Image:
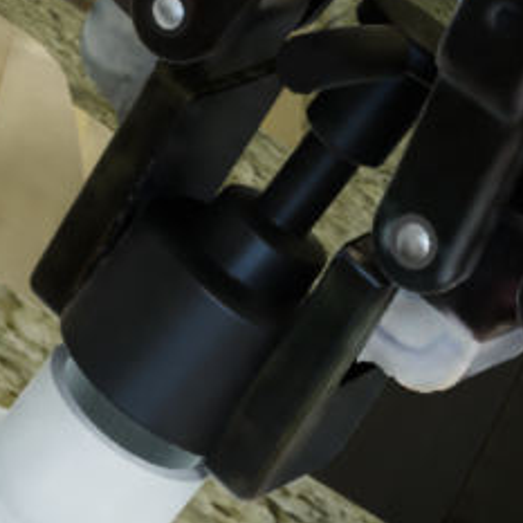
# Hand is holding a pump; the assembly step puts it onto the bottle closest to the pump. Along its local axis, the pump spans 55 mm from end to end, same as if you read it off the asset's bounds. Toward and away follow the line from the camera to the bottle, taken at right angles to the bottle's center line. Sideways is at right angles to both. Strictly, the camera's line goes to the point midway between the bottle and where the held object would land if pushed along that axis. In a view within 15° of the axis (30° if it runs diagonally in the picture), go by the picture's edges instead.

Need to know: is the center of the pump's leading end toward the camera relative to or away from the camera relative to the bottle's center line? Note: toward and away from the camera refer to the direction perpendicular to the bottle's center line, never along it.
Away

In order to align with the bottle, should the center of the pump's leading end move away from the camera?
No

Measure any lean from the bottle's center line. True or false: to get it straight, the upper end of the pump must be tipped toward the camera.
True

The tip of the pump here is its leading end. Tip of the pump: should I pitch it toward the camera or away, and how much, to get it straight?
Away, 4°
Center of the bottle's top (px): [134, 409]
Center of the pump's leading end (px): [152, 383]
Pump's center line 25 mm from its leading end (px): [273, 227]
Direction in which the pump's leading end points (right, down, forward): [-0.56, 0.74, 0.37]
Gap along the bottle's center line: 2.9 mm
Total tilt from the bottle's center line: 4°
